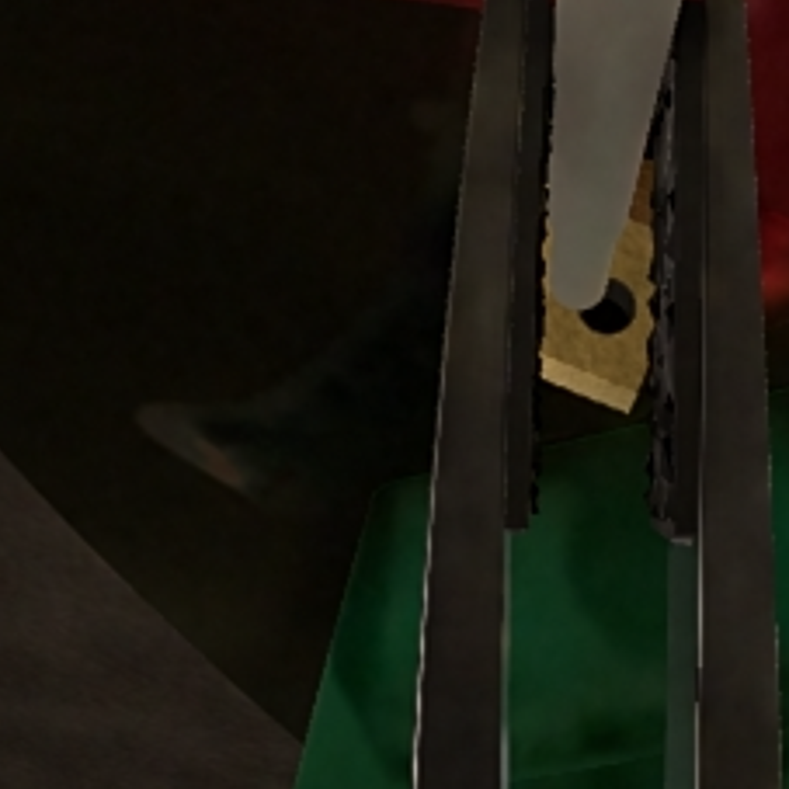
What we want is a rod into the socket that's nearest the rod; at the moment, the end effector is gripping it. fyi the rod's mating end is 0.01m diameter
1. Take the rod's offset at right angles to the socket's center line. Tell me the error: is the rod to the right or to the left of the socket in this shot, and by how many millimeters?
To the left, 6 millimeters
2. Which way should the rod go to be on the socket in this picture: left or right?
right
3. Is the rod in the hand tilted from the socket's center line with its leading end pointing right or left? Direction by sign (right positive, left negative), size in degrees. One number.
-0.1
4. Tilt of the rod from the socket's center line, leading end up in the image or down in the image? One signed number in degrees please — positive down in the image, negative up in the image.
-0.2
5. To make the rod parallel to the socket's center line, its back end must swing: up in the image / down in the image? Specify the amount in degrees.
0.2° up
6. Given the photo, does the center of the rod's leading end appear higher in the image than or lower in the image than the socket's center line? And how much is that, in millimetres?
2 mm lower
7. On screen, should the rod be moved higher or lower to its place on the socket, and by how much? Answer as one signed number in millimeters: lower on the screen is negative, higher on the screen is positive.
+2 mm
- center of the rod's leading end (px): (577, 284)
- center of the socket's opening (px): (607, 306)
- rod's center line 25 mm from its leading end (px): (583, 240)
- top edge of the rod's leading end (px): (578, 256)
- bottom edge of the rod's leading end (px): (577, 311)
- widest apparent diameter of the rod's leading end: 57 px
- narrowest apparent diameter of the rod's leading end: 54 px
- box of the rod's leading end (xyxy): [549, 257, 606, 311]
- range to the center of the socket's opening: 22.1 cm
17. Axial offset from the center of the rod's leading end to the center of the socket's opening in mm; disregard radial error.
Can't tell exactly from this far: roughly 10 to 34 mm. A closer look would help.
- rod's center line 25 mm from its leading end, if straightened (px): (583, 239)
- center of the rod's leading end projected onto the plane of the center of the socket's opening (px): (573, 315)
